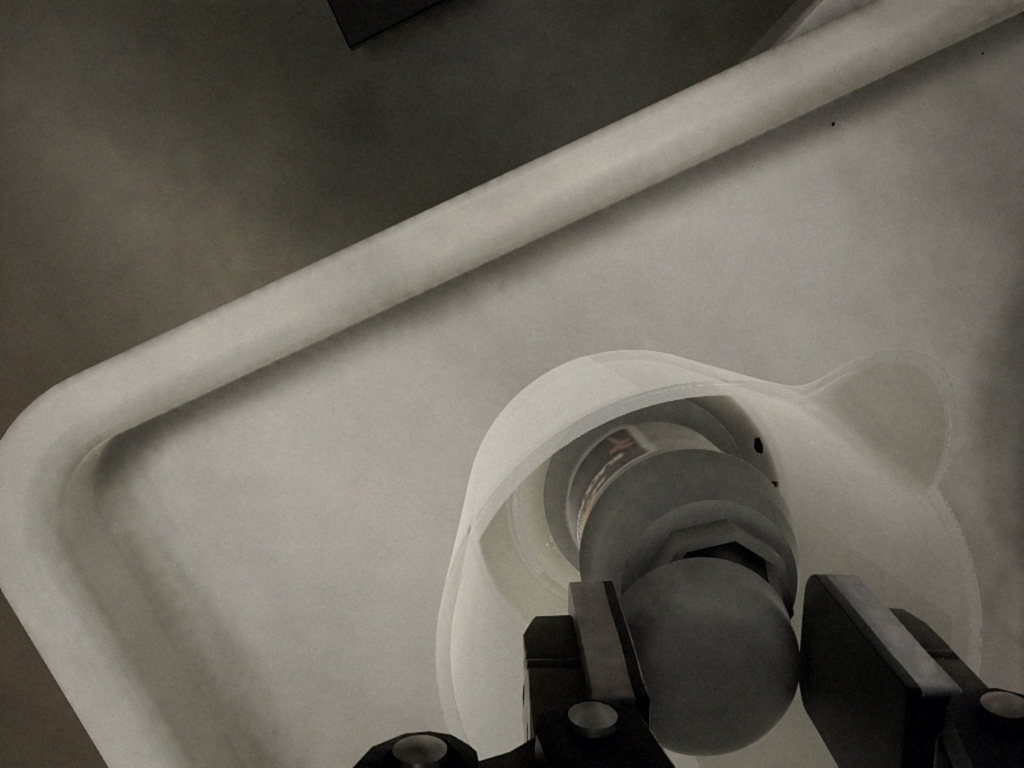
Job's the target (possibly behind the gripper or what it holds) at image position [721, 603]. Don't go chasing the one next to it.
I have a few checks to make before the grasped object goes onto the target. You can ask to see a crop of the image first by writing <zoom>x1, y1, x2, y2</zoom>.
<zoom>470, 368, 870, 768</zoom>
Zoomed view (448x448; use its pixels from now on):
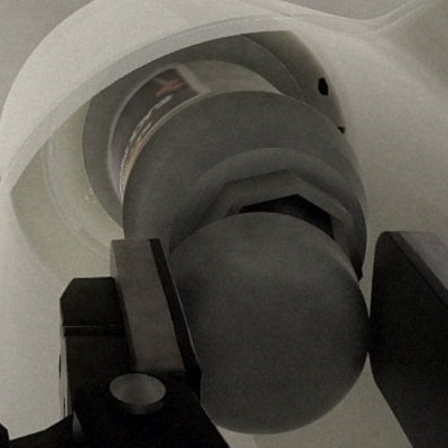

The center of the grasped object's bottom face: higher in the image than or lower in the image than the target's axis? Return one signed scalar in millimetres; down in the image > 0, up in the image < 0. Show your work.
Leading end at [254, 314], target at [281, 264]
Gap along the axis ≈ 6.5 mm
Pushed straight on, it lands at [244, 295]
Its miss has a component of 31.1 px down in the image
Scale that way ≈ 6.68 px/mm
Offset = 31.1 / 6.68 = 4.7 mm
So: 4.7

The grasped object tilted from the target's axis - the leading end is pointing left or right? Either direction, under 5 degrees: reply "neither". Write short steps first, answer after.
Leading end at [254, 314]
10 mm back along its center line: [270, 348]
If it were straight, that would be at [272, 345]
The difference has a component of 1.3 px left
At about 7.61 px/mm, that's 1.3 / 7.61 = 0.2 mm
Its tail end leans asin(0.2 / 10) = 1° that way, so its leading end points right
So: neither

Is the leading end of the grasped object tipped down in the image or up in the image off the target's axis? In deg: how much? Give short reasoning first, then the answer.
Leading end at [254, 314]
10 mm back along its center line: [270, 348]
If it were straight, that would be at [272, 345]
The difference has a component of 3.6 px down in the image
At about 7.27 px/mm, that's 3.6 / 7.27 = 0.5 mm
Its tail end leans asin(0.5 / 10) = 3° that way, so its leading end points up in the image
So: 3 degrees up
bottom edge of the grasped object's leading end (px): [250, 412]
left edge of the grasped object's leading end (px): [146, 316]
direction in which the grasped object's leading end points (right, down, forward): [-0.05, -0.21, 0.98]
